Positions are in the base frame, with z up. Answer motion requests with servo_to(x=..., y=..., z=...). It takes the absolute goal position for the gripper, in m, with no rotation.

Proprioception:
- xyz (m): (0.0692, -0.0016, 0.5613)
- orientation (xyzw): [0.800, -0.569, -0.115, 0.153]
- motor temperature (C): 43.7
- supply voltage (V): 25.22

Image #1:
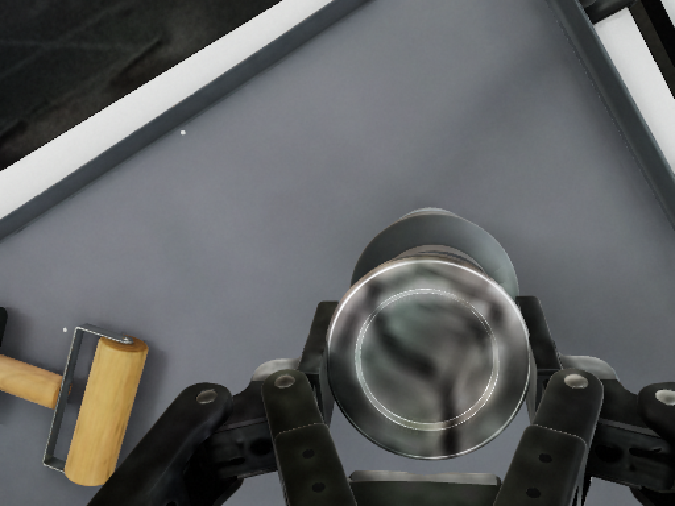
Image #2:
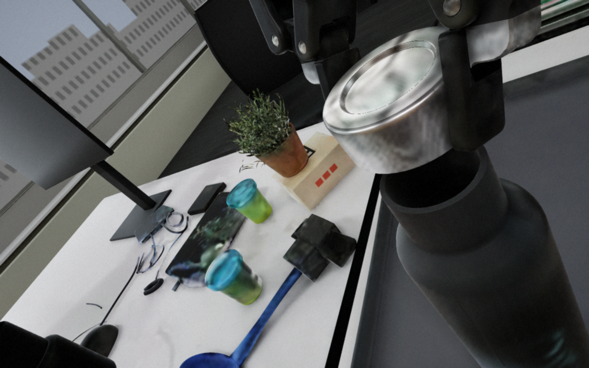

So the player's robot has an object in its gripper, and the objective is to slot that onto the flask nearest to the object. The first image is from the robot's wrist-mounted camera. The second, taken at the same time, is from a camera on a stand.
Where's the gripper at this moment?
(0.0692, -0.0016, 0.5613)
